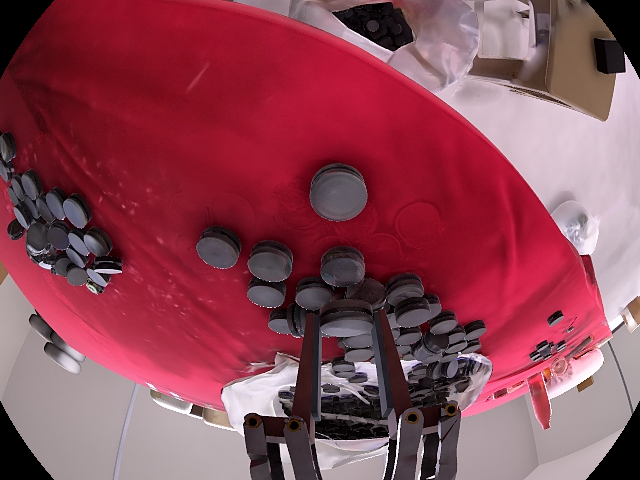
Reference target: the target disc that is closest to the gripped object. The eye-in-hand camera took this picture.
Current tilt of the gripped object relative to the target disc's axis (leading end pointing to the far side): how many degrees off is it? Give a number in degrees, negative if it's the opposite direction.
-9
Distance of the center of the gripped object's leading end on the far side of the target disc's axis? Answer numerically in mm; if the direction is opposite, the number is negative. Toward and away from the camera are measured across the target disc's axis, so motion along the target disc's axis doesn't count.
-5.0
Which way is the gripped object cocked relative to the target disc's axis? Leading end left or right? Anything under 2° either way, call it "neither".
neither
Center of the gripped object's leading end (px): [345, 310]
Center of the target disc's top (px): [343, 273]
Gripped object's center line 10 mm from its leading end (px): [346, 324]
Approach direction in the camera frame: [0.03, -0.66, 0.75]
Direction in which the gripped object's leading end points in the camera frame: [0.00, -0.77, 0.64]
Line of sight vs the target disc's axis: 49°
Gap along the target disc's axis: 35.3 mm
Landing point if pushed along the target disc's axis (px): [343, 268]
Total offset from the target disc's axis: 5.0 mm
